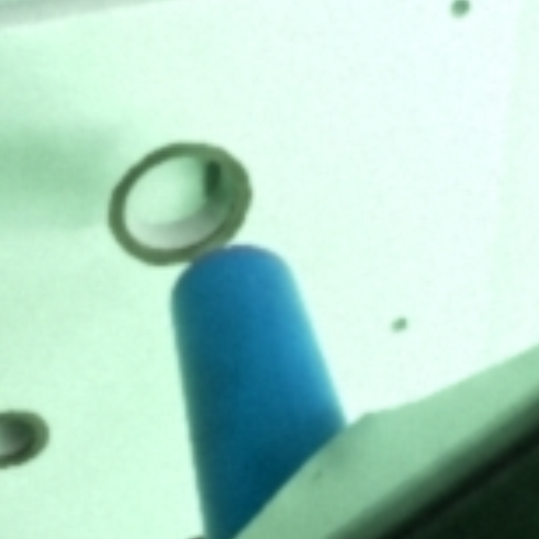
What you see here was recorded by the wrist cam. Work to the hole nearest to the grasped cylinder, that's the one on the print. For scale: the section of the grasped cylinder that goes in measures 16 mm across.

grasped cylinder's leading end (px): (234, 298)
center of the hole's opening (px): (181, 205)
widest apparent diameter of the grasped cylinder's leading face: 130 px
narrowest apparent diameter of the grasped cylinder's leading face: 106 px
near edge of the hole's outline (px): (160, 162)
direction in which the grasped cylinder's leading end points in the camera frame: [-0.20, -0.42, 0.89]
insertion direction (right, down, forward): [-0.35, -0.50, 0.79]
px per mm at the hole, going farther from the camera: 5.3
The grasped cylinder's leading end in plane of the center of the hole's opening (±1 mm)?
no
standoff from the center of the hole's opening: 28.1 mm
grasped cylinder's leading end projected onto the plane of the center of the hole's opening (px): (176, 177)
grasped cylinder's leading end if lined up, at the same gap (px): (238, 328)
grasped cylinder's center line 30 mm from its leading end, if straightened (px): (324, 485)
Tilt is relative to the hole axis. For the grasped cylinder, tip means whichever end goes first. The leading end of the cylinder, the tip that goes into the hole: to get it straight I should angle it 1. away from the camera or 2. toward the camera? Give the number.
2
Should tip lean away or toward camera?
toward
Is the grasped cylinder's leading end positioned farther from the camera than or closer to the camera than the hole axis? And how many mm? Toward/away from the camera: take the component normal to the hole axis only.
closer, 5.0 mm
